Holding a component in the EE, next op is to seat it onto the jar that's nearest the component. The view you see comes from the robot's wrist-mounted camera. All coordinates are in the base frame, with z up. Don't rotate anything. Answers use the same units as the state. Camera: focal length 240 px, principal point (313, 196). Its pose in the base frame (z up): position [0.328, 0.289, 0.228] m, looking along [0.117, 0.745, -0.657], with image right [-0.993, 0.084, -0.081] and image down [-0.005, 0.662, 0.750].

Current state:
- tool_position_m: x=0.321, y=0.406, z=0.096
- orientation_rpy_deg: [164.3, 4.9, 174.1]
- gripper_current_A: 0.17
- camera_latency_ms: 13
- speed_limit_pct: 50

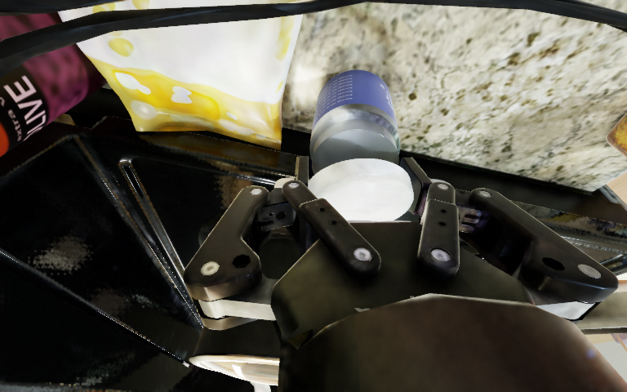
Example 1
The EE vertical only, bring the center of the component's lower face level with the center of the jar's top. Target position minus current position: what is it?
x=0.000, y=0.000, z=-0.019
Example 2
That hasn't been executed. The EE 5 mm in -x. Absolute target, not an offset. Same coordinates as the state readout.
x=0.316, y=0.406, z=0.096
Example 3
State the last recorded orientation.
[164.3, 4.9, 174.1]
